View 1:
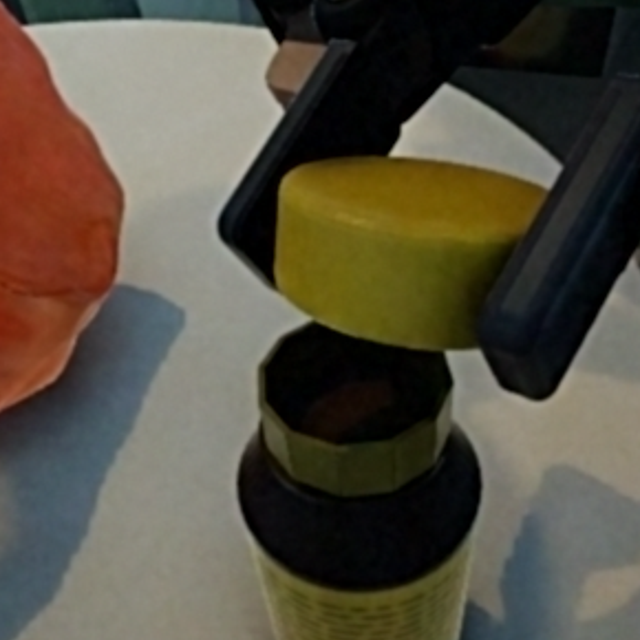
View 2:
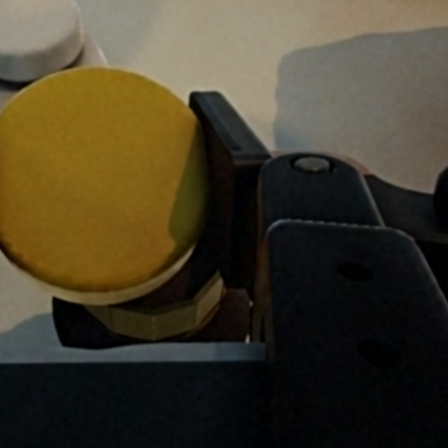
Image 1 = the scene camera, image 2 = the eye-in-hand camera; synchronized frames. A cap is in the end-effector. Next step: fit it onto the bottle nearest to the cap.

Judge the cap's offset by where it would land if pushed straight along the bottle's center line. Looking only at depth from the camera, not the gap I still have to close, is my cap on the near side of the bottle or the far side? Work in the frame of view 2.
It's on the near side.

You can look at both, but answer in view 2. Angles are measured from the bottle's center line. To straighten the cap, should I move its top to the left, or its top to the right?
Top to the left

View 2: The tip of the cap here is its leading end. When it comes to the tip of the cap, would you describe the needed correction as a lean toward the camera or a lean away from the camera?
Toward

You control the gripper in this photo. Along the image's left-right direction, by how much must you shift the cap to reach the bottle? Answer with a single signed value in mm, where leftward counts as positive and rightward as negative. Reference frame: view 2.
-9.9 mm
